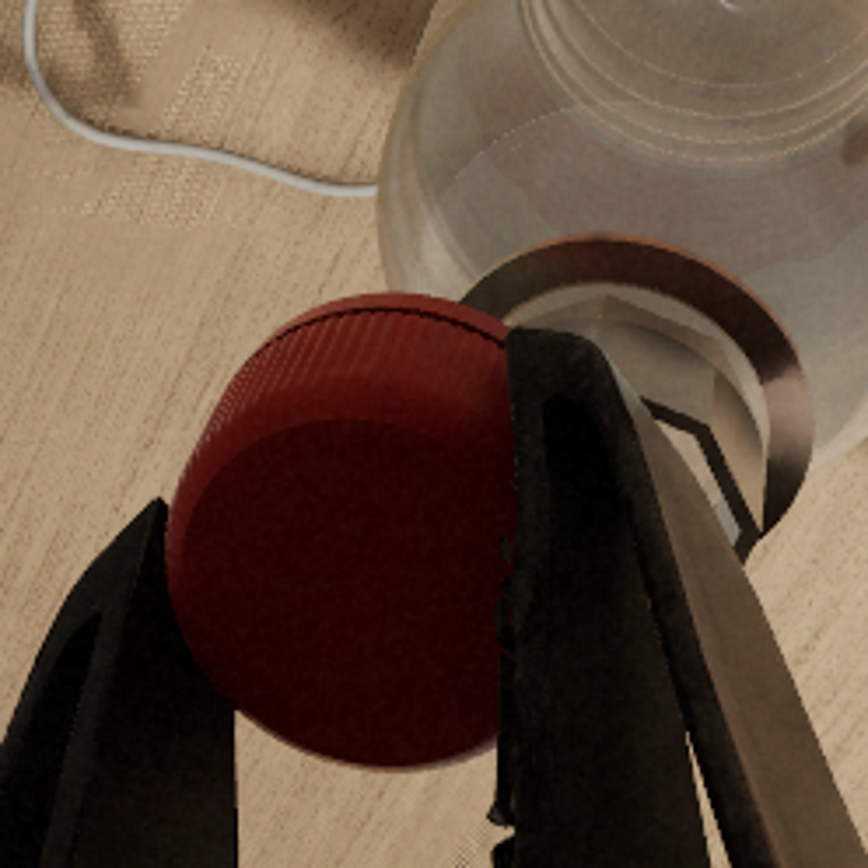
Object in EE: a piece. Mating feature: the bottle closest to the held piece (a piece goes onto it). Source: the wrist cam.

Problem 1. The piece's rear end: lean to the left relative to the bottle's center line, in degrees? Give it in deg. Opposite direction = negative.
-2

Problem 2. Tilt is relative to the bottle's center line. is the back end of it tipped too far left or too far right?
right

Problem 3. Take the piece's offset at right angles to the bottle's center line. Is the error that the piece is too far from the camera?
No

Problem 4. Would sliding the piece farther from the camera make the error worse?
No

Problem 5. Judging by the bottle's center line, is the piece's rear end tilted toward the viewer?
yes
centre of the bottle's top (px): [591, 519]
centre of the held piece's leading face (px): [406, 478]
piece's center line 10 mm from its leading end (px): [382, 544]
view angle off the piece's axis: 29°
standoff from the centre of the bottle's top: 4.4 mm
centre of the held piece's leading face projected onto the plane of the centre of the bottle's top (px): [418, 448]
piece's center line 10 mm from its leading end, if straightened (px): [374, 555]
